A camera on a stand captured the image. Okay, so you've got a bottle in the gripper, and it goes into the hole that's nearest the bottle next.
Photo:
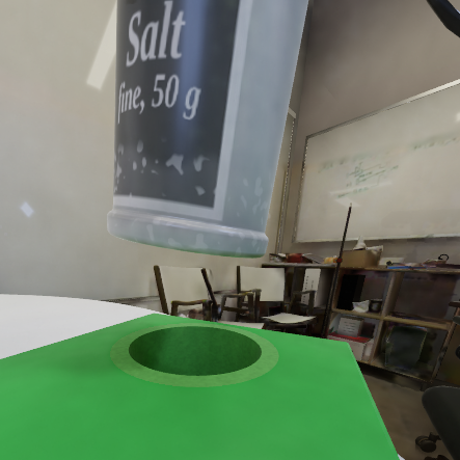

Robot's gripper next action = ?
Tilt the bottle's tail end 6° left and 8° away from the camera, pivoting on its lower end. Shift the bottle 2.7 mm right and 3.2 mm away from the camera. Then slide it straight in.
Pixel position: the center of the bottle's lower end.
(189, 244)
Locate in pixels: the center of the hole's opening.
(196, 344)
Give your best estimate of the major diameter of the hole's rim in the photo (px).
133
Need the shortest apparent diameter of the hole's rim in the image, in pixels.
49
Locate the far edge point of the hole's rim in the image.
(195, 326)
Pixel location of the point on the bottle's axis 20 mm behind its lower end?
(197, 165)
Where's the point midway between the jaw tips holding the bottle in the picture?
(204, 61)
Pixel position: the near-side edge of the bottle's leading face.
(185, 252)
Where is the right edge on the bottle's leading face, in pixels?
(261, 255)
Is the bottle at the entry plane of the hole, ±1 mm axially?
No
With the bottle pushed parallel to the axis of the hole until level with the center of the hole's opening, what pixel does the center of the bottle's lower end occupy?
(188, 347)
